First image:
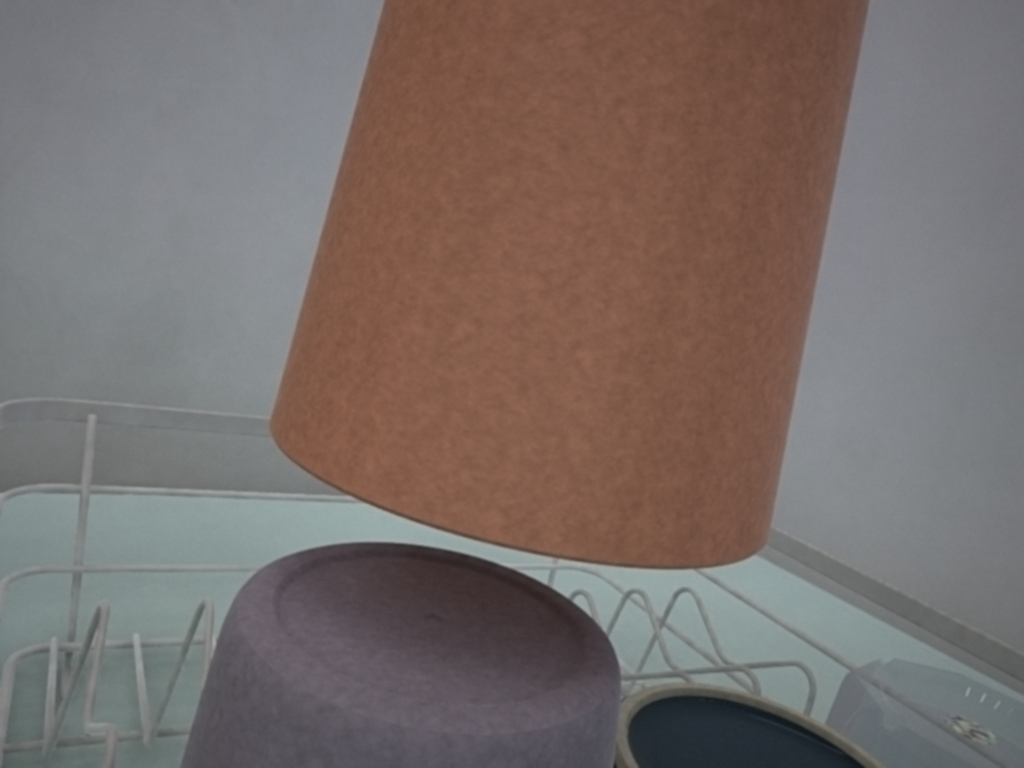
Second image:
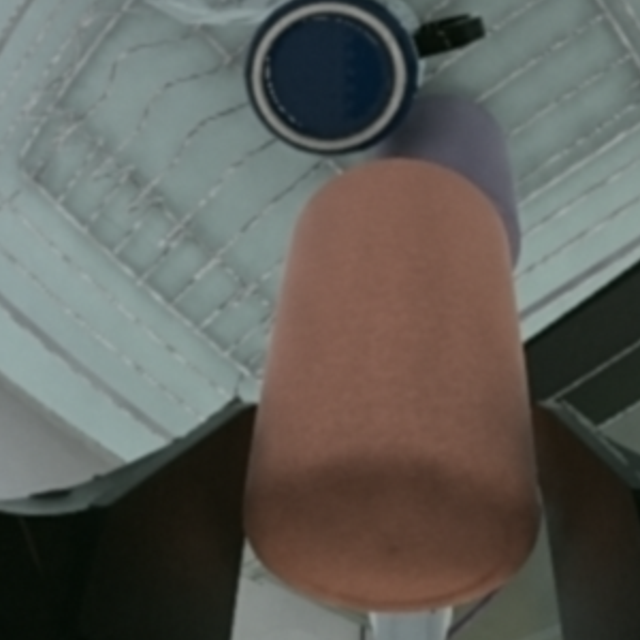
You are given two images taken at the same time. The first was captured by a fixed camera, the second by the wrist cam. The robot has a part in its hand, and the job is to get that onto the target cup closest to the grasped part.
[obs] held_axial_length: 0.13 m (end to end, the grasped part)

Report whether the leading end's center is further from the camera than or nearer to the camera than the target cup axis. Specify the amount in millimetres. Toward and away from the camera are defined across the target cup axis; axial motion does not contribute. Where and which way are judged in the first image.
21.2 mm further

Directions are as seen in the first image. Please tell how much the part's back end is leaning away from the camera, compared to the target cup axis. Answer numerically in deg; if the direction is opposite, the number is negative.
-1

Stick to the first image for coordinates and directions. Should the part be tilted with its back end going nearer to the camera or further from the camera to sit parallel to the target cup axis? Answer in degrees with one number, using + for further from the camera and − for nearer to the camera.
1
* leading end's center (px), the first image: [520, 463]
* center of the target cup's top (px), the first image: [434, 612]
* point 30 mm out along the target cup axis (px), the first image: [473, 428]
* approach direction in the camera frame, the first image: [-0.21, 0.97, 0.14]
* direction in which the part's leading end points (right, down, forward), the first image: [-0.22, 0.96, 0.15]
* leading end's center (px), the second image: [399, 263]
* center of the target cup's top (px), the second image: [452, 251]
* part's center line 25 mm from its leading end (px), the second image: [398, 296]
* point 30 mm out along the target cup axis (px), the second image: [456, 287]
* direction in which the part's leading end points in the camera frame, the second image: [-0.01, -0.60, 0.80]
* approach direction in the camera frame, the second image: [0.00, -0.61, 0.79]
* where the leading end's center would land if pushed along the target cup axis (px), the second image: [400, 240]
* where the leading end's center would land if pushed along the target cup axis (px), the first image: [495, 573]

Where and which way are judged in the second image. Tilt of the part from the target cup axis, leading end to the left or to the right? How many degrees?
1 degree left

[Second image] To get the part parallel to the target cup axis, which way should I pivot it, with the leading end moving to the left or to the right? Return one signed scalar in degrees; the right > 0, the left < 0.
1
